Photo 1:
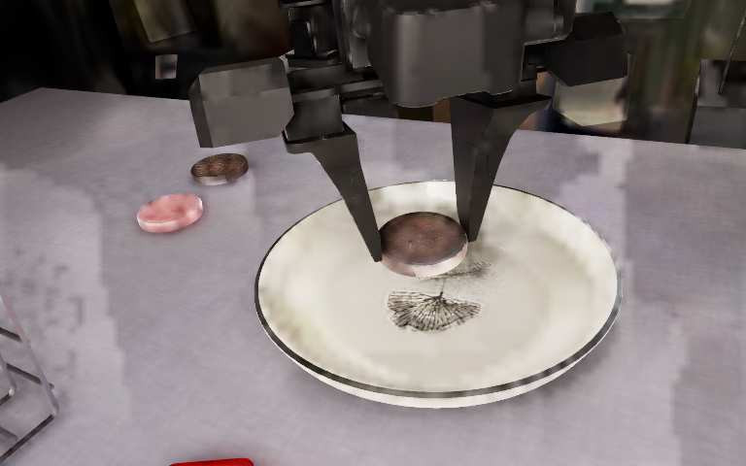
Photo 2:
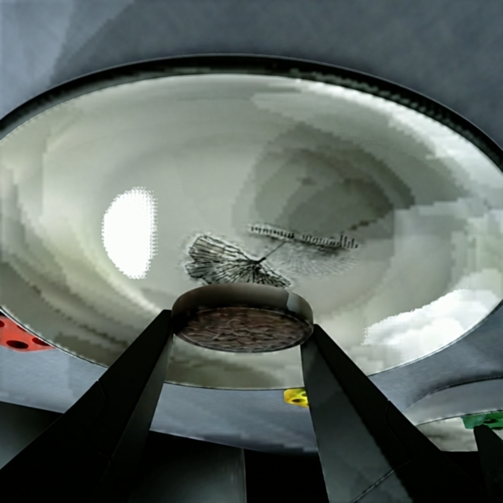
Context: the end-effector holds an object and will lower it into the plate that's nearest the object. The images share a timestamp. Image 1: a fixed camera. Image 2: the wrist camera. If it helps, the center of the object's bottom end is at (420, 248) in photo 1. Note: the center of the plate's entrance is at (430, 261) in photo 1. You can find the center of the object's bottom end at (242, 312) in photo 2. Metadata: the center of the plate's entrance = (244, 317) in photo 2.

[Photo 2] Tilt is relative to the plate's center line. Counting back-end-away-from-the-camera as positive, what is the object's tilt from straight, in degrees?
5 degrees

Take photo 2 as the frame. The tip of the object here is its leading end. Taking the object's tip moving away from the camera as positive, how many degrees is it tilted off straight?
-5°
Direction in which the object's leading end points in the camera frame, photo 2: [0.03, -0.84, 0.55]
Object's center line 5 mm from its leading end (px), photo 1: (420, 240)
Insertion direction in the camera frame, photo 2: [0.01, -0.78, 0.62]
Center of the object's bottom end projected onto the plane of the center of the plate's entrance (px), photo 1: (421, 253)
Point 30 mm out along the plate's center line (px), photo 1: (428, 210)
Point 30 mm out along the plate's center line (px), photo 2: (242, 404)
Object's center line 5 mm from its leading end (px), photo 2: (241, 326)

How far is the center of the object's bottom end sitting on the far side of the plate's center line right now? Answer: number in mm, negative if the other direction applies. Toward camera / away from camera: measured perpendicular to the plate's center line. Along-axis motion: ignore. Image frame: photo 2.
-9

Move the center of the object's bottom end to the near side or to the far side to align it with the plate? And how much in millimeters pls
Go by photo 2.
Far side, 9 mm

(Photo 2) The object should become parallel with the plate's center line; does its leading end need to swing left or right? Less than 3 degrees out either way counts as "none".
none
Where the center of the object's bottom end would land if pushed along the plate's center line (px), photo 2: (242, 304)
